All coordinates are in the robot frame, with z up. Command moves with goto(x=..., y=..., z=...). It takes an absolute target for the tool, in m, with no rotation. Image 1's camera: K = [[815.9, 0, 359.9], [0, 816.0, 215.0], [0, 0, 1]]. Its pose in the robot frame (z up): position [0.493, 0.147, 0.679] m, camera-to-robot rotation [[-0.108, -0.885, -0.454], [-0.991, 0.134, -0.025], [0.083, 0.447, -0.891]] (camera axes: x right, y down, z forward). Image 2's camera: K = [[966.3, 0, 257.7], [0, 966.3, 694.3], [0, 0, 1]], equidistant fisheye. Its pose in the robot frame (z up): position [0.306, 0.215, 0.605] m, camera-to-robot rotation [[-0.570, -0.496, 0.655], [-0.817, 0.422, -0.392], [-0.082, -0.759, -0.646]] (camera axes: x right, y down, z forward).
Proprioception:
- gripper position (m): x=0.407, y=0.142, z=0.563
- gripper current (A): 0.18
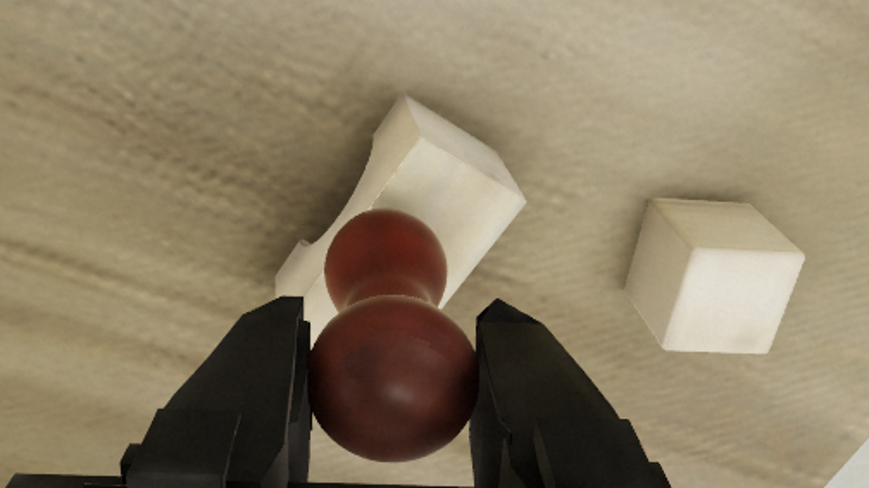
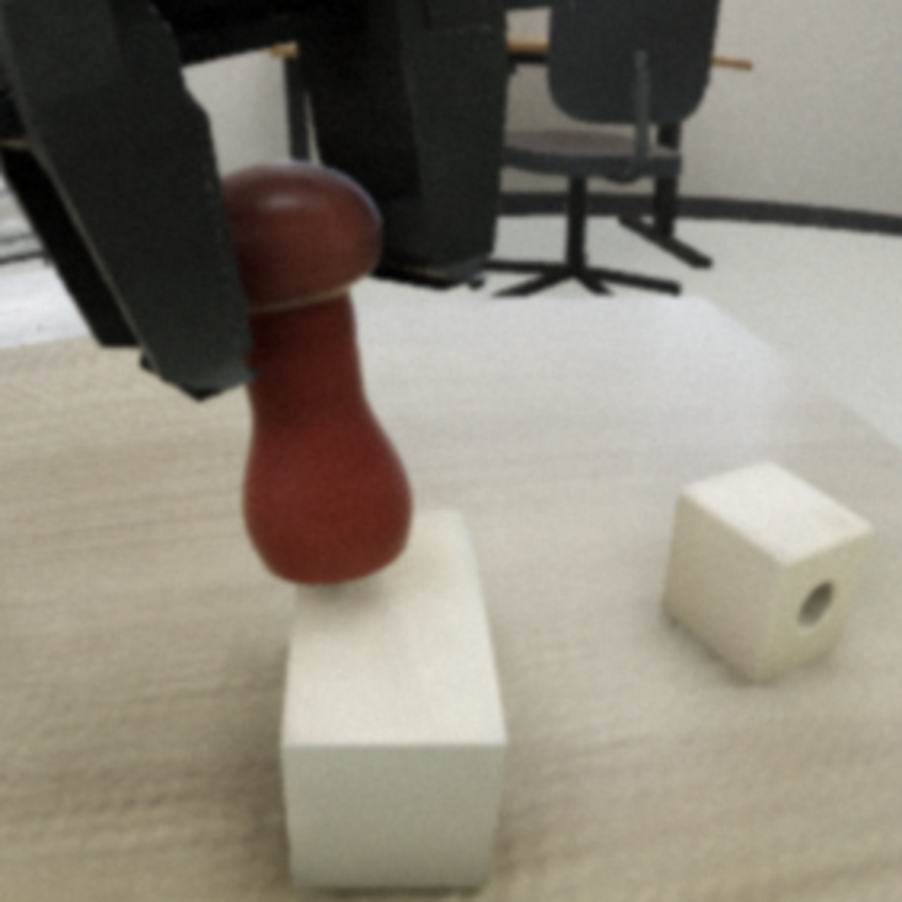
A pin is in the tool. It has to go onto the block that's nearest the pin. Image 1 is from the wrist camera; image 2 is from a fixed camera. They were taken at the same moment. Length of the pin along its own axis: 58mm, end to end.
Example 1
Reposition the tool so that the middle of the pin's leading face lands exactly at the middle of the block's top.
goto(x=0.398, y=0.139, z=0.555)
